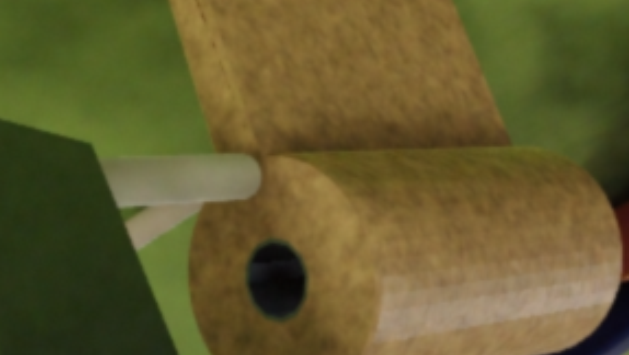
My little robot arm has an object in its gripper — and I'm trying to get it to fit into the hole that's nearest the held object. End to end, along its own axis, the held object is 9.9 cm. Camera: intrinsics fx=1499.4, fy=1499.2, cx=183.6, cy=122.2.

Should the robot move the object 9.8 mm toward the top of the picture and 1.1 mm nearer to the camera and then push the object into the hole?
Not yet. That move goes the wrong way. Tilt the object's rear end 6° further from the camera, pivoting on its leading end. Shift the object 9.8 mm toward the bottom of the picture and 1.1 mm nearer to the camera. Then push it straight in.

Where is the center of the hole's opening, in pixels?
[276, 280]

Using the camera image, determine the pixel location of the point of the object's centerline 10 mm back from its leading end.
[179, 179]

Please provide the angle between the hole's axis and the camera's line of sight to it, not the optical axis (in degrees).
42

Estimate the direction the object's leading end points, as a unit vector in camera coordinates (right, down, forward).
[0.62, 0.00, 0.78]

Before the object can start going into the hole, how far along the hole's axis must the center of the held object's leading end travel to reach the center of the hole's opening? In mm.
1.7 mm

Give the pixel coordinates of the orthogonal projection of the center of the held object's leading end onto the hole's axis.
[263, 281]

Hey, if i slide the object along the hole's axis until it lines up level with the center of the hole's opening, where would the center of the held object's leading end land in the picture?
[258, 175]
